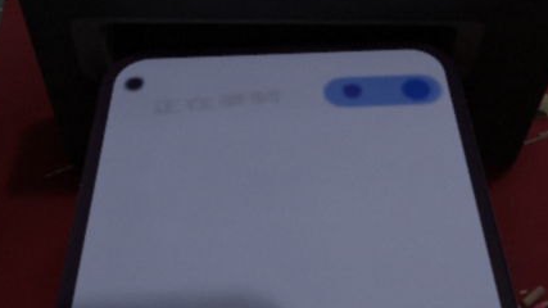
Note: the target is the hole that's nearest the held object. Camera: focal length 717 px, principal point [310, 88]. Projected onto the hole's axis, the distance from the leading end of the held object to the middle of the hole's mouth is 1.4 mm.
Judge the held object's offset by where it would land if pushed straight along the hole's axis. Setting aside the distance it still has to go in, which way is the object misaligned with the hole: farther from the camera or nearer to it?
Farther
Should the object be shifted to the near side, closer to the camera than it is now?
Yes
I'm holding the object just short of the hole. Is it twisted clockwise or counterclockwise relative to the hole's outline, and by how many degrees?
Counterclockwise, 4 degrees.
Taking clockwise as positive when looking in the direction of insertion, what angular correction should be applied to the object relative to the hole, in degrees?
4°
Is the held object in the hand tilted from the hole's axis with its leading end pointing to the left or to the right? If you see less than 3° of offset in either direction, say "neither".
neither
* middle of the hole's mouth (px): [280, 52]
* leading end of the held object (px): [280, 63]
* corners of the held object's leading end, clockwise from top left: [128, 48], [429, 37], [422, 78], [139, 89]
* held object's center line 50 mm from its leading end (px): [285, 263]
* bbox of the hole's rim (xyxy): [96, 22, 459, 79]
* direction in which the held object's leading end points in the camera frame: [-0.05, -0.74, 0.68]
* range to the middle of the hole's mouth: 16.2 cm
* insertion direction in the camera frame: [-0.05, -0.73, 0.68]
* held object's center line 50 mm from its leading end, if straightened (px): [286, 261]
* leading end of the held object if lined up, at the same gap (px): [280, 56]
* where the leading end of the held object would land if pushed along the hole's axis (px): [280, 59]
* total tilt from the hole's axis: 1°
